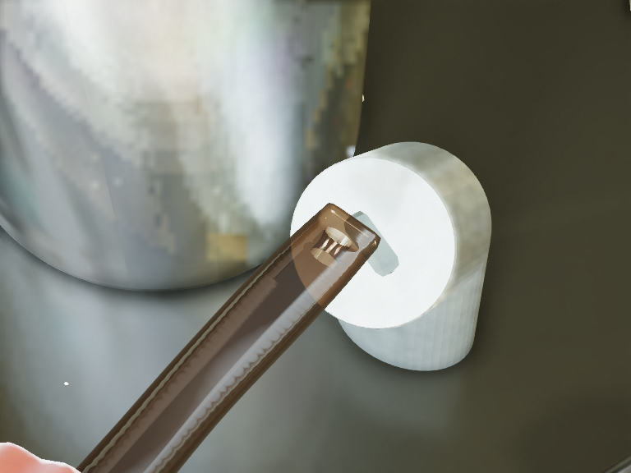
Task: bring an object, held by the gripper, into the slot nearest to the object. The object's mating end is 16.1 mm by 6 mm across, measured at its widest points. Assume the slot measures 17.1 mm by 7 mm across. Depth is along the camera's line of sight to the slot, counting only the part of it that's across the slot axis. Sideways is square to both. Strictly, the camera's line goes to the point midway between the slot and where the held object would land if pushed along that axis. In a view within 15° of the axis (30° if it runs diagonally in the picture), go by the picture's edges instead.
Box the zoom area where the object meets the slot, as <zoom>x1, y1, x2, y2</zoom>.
<zoom>240, 120, 410, 290</zoom>
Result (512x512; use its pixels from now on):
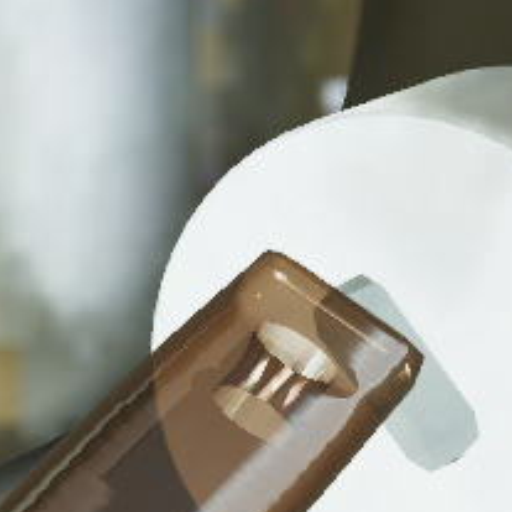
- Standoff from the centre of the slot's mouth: 10.0 mm
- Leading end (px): [335, 321]
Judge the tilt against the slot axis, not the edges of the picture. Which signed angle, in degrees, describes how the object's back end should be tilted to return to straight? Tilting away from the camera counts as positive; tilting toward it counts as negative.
+2.7°
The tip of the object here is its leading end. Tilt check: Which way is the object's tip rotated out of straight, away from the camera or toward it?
The tip is rotated 2.7° away from the camera.
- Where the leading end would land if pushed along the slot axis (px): [376, 302]
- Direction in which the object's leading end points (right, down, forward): [0.25, -0.24, 0.94]
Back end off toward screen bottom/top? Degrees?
Toward screen bottom, 6.8°
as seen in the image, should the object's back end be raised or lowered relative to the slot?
it should be raised.
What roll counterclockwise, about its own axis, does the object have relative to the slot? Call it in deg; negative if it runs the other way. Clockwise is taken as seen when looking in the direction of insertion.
17.2
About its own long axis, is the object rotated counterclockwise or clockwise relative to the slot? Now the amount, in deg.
Counterclockwise, 17.2°
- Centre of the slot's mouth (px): [395, 373]
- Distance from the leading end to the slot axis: 5.9 mm
